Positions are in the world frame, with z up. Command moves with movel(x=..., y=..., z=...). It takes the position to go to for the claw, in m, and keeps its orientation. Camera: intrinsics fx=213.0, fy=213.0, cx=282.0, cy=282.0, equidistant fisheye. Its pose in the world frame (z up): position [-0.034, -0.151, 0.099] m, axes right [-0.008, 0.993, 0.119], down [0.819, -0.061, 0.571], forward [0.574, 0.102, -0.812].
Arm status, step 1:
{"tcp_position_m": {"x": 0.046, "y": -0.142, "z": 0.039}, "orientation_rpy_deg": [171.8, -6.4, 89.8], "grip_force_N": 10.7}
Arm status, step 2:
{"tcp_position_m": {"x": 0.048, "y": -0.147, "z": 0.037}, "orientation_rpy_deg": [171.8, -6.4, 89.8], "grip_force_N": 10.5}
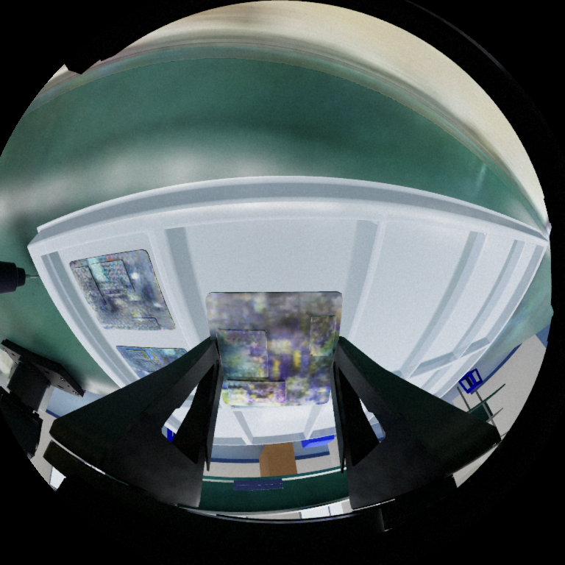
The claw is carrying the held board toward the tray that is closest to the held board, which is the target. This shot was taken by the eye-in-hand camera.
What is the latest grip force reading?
10.5 N
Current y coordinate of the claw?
-0.147
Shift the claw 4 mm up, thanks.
movel(x=0.048, y=-0.147, z=0.041)
